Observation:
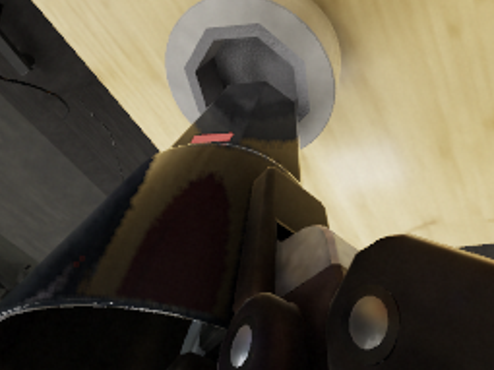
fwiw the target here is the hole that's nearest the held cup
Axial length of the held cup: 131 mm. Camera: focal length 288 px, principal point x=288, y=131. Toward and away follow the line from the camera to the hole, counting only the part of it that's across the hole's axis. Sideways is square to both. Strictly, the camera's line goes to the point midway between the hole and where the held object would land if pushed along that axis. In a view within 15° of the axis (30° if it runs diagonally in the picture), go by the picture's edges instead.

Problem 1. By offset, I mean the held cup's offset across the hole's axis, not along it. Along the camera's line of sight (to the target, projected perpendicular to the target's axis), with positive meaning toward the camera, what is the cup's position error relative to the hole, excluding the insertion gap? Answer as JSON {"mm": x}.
{"mm": -12.1}
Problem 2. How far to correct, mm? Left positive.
15.1 mm
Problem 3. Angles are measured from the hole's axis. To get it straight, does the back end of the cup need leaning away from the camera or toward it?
Away from the camera
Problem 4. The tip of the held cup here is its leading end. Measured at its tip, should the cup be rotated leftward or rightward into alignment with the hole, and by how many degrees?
Rightward, 5°
